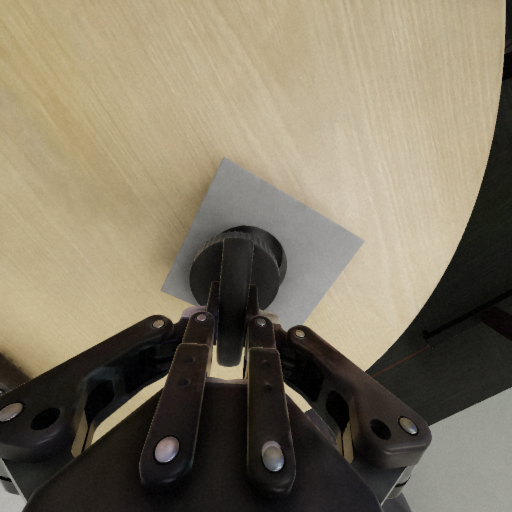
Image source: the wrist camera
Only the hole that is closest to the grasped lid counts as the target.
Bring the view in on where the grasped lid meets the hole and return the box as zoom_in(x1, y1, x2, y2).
zoom_in(140, 180, 320, 360)
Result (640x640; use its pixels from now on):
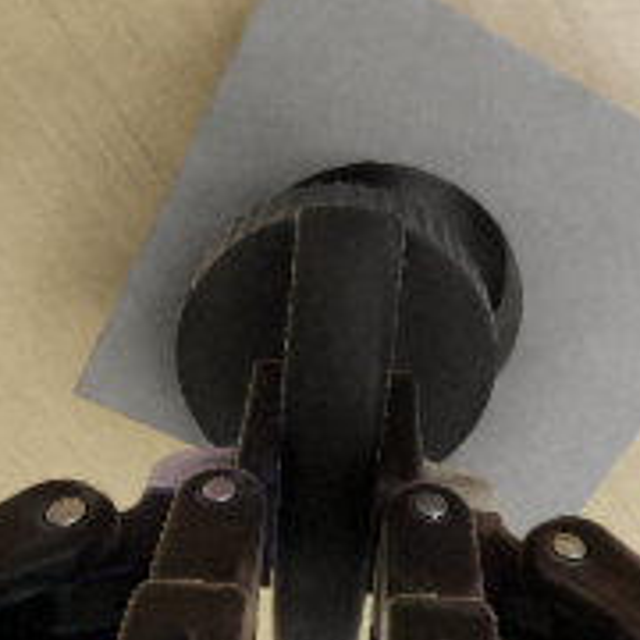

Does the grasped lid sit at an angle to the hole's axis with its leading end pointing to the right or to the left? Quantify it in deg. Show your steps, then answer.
Leading end at (341, 322)
50 mm back along its center line: (331, 448)
If it were straight, that would be at (330, 440)
The difference has a component of 2.1 px to the right
At about 5.7 px/mm, that's 2.1 / 5.7 = 0.4 mm
Its tail end leans asin(0.4 / 50) = 0° that way
So: 0°

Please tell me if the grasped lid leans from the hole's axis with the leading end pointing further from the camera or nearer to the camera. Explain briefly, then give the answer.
Leading end at (341, 322)
50 mm back along its center line: (331, 448)
If it were straight, that would be at (330, 440)
The difference has a component of 7.9 px further from the camera
At about 4.87 px/mm, that's 7.9 / 4.87 = 1.6 mm
Its tail end leans asin(1.6 / 50) = 2° that way, so its leading end points nearer to the camera
So: nearer

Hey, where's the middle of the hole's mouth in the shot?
(375, 308)

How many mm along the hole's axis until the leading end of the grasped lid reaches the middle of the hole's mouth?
5.0 mm
